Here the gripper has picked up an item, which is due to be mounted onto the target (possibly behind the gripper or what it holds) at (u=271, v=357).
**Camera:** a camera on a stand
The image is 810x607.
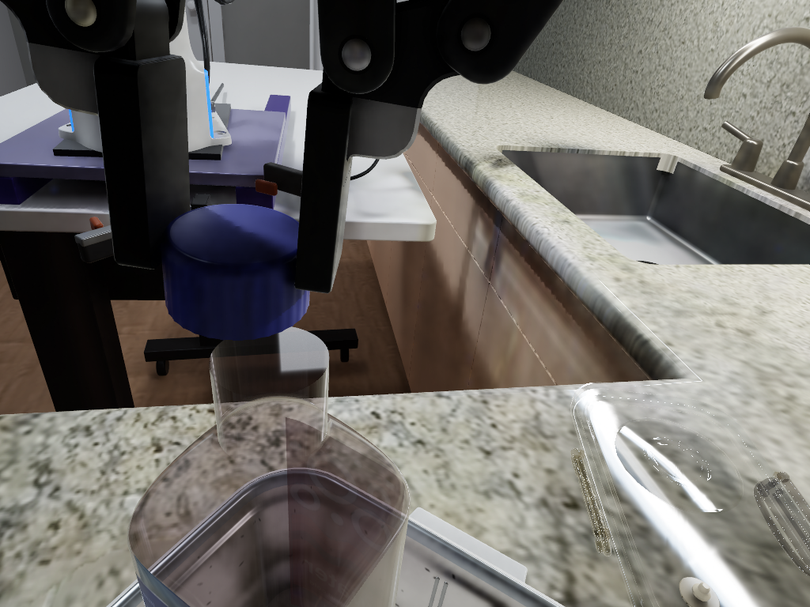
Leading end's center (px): (240, 297)
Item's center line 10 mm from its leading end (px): (239, 259)
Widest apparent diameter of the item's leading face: 143 px
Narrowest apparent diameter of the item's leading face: 78 px
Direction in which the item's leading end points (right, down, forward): [-0.15, 0.82, 0.56]
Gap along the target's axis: 9 mm
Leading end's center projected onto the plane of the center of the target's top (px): (242, 328)
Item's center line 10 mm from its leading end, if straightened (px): (237, 258)

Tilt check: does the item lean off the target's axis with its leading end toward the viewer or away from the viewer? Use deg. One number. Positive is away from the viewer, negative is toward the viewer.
+4

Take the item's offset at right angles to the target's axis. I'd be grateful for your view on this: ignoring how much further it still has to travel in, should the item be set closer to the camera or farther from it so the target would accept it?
closer

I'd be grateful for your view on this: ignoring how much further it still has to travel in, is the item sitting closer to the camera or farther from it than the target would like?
farther

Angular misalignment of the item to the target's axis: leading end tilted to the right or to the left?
Left

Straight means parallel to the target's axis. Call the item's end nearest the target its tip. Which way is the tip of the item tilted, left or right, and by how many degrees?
Left, 2 degrees
